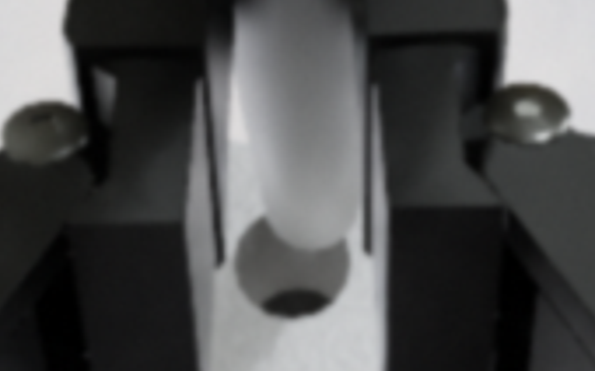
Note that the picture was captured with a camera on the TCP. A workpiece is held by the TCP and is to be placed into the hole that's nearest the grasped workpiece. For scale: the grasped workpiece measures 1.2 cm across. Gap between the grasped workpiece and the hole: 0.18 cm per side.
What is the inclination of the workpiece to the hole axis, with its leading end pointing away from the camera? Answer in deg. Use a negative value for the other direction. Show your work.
If it were straight, the workpiece would be seen about 20° from end-on
It's seen about 9° from end-on
Its tail end leans 20 - 9 = 11° nearer to the camera, so its leading end points further from the camera
=> 11
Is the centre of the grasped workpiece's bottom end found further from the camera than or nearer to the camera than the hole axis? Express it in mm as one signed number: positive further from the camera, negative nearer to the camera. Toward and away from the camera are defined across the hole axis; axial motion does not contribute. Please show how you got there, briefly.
Leading end at (311,203), hole at (292,262)
Gap along the axis ≈ 14.0 mm
Pushed straight in, it lands at (313,240)
Its miss has a component of 20.6 px further from the camera
Scale that way ≈ 7.07 px/mm
Offset = 20.6 / 7.07 = 2.9 mm
=> 2.9
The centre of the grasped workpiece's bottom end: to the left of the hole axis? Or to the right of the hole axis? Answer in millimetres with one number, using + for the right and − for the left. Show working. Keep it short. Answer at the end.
Leading end at (311,203), hole at (292,262)
Gap along the axis ≈ 14.0 mm
Pushed straight in, it lands at (313,240)
Its miss has a component of 22.7 px to the right
Scale that way ≈ 7.46 px/mm
Offset = 22.7 / 7.46 = 3.0 mm
=> 3.0
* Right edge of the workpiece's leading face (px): (359,200)
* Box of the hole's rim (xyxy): [234, 207, 350, 317]
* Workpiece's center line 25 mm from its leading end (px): (309,170)
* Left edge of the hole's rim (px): (233,265)
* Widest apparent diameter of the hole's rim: 118 px
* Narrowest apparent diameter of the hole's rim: 110 px
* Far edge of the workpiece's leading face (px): (308,156)
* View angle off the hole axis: 19°
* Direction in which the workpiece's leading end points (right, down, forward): [0.00, 0.20, 0.98]
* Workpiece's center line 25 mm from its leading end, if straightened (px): (308,128)
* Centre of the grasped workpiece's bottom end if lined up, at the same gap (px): (289,226)
